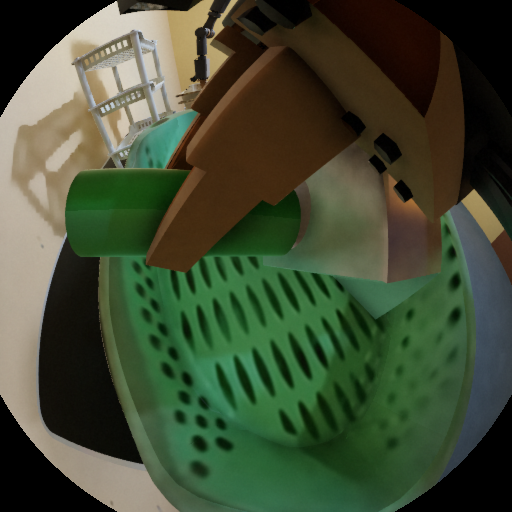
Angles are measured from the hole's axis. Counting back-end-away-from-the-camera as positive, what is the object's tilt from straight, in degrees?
-3 degrees
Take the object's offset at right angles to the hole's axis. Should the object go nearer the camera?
No
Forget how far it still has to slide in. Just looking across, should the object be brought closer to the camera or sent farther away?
farther away
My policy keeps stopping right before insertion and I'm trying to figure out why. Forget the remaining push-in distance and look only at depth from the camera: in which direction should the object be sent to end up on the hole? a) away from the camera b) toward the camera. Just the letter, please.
a
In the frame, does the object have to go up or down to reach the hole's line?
It has to go up in the frame.
